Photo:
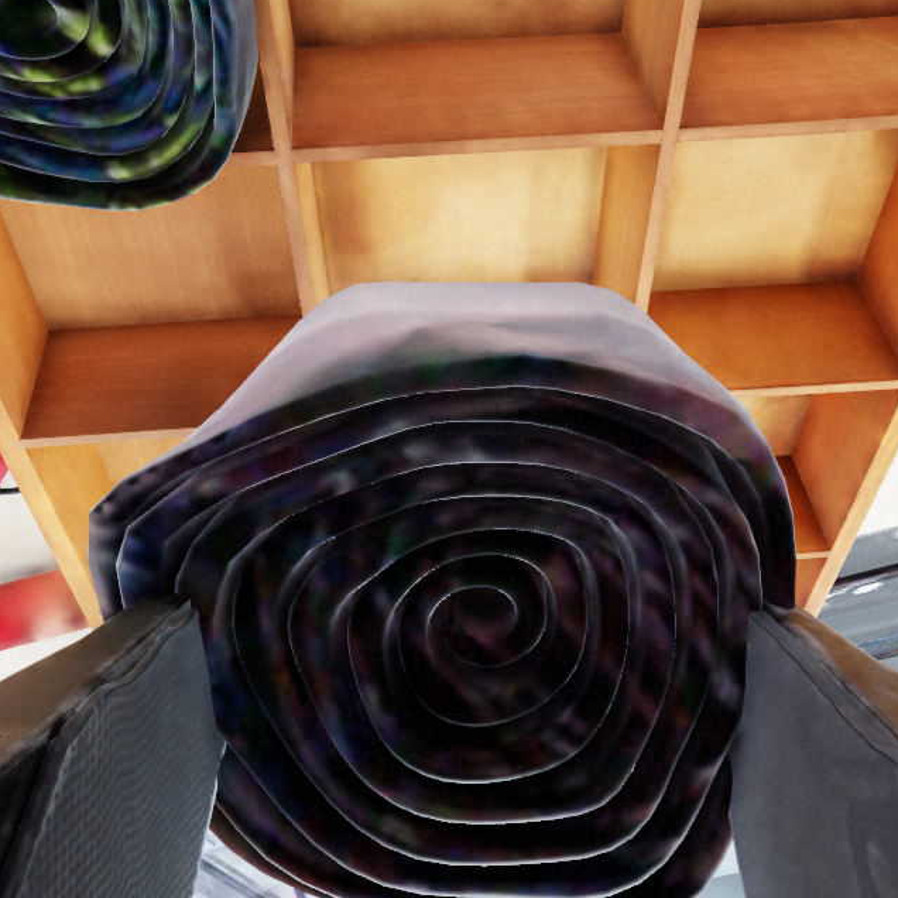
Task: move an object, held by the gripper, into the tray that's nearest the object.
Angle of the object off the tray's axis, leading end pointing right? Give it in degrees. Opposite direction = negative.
3
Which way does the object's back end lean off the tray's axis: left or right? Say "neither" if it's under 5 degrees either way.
neither
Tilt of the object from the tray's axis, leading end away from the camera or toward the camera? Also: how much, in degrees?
Away, 33 degrees
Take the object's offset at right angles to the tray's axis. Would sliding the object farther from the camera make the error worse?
No
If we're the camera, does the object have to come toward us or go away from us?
away from us
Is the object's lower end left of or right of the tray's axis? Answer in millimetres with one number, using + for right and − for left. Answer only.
-7.0
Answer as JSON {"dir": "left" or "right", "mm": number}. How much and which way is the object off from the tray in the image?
{"dir": "left", "mm": 7.0}
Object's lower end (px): (473, 489)
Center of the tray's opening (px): (477, 296)
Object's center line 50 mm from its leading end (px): (468, 601)
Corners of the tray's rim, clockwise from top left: (292, 163), (662, 140), (620, 398), (330, 419)
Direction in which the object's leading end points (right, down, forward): [0.04, -0.28, 0.96]
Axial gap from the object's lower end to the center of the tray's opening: 69.7 mm
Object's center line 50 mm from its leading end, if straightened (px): (505, 730)
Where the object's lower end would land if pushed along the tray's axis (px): (443, 263)
